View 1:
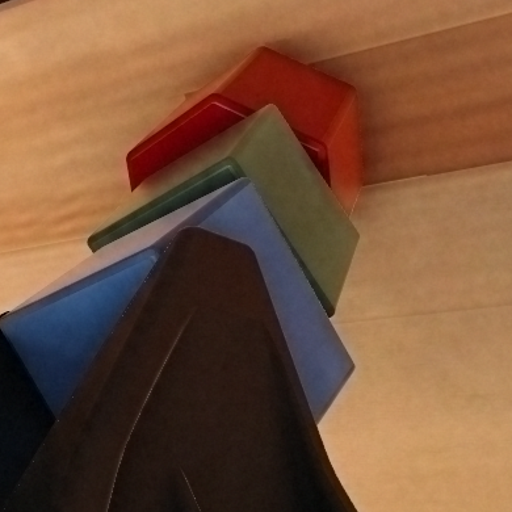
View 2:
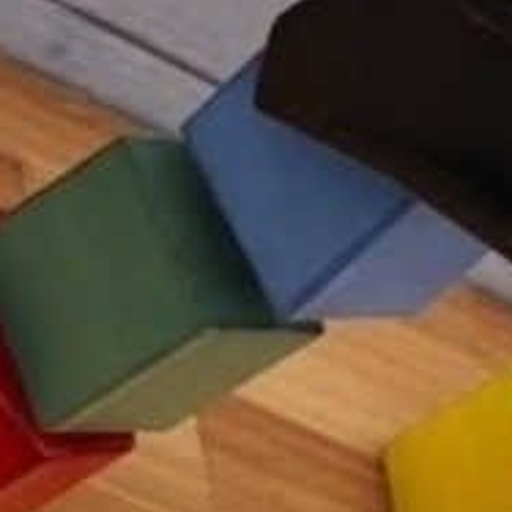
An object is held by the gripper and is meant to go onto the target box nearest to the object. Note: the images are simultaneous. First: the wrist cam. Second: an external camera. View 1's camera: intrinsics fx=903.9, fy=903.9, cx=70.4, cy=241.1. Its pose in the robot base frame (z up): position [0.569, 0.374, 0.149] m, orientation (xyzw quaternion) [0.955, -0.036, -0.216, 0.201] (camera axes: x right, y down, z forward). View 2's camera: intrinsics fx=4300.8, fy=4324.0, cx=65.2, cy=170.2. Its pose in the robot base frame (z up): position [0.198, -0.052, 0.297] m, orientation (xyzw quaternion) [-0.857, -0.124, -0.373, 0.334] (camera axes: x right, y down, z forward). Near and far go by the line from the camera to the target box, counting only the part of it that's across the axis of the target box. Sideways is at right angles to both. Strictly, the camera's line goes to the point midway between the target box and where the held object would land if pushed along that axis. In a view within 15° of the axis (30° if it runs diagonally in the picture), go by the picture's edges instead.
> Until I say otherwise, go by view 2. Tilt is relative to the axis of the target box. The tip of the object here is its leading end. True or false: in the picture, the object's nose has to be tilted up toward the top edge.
True

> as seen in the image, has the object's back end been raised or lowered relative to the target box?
it's been raised.

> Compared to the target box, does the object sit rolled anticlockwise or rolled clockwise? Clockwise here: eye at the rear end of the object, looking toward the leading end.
Clockwise

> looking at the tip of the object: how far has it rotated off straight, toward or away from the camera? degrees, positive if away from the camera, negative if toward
+4°

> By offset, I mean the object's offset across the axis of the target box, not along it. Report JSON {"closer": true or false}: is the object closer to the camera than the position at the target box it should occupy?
{"closer": false}

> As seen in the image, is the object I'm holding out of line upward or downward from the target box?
downward
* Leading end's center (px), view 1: (222, 303)
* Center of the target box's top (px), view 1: (203, 278)
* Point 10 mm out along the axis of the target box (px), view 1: (184, 308)
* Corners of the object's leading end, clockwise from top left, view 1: (101, 246), (250, 171), (360, 368), (198, 416)
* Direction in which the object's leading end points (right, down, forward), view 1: [0.54, -0.35, 0.76]
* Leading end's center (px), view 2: (296, 224)
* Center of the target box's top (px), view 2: (228, 232)
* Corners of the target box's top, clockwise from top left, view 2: (123, 128), (249, 141), (332, 333), (207, 329)
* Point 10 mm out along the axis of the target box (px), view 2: (286, 195)
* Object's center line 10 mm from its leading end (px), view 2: (345, 179)
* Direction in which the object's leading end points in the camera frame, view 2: [-0.60, 0.58, 0.55]
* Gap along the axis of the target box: 7.5 mm
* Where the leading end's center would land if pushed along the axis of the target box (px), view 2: (254, 251)
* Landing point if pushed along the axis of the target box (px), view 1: (235, 281)
